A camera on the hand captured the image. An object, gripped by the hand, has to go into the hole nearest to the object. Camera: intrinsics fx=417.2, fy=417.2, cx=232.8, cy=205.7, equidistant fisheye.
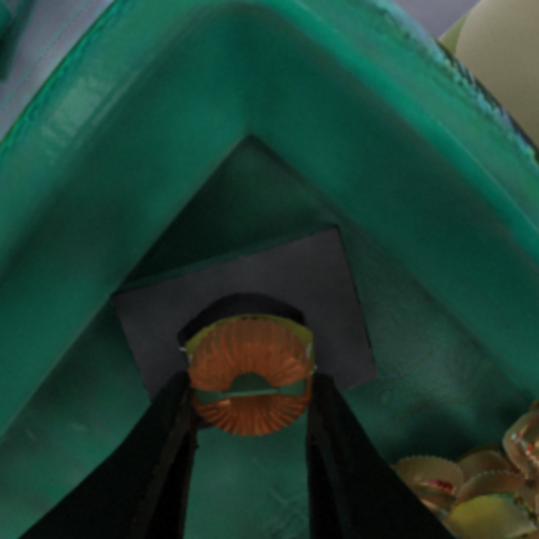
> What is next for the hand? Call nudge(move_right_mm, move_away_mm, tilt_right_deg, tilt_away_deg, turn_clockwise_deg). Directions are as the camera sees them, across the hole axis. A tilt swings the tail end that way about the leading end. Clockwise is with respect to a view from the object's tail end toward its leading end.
nudge(-0.8, -2.2, 2, -9, 0)
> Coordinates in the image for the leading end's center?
[250, 360]
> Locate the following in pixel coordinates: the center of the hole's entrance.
[247, 347]
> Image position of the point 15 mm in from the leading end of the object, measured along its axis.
[248, 393]
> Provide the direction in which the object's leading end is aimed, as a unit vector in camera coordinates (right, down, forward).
[0.07, -0.18, 0.98]
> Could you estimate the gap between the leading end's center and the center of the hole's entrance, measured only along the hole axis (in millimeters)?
4.4 mm
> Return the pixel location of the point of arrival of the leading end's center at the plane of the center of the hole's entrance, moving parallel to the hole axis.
[250, 354]
